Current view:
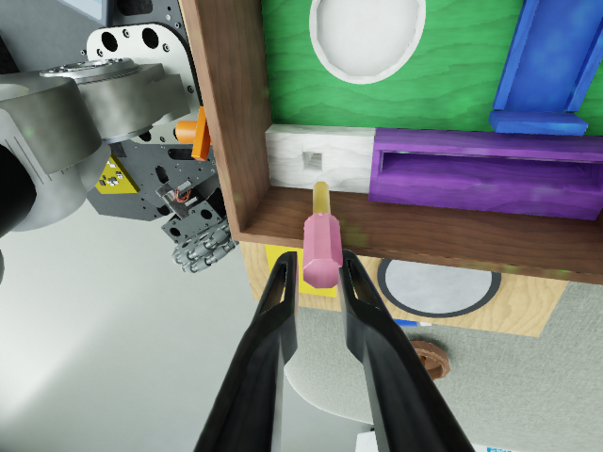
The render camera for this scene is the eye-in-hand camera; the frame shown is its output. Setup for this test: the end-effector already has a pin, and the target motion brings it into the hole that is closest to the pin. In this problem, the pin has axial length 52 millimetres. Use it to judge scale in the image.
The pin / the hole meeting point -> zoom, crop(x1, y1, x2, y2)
crop(270, 130, 380, 240)
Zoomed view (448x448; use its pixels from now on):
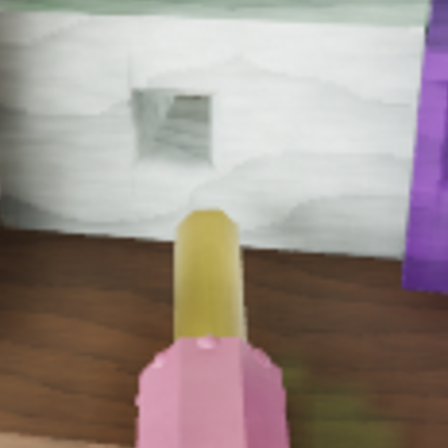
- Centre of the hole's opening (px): [175, 131]
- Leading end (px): [206, 222]
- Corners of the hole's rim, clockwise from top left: [134, 91], [215, 95], [215, 170], [137, 165]
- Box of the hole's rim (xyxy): [134, 91, 215, 170]
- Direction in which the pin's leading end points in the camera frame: [0.04, -0.58, 0.82]
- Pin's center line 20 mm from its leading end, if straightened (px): [163, 331]
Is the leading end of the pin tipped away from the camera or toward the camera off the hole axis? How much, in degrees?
5° away
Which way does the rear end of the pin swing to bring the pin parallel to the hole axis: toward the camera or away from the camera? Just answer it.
Away
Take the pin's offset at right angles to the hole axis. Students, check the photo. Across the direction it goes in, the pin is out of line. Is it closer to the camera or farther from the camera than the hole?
Farther
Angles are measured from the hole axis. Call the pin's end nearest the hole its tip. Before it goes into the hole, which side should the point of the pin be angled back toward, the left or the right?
It should be angled back toward the right.
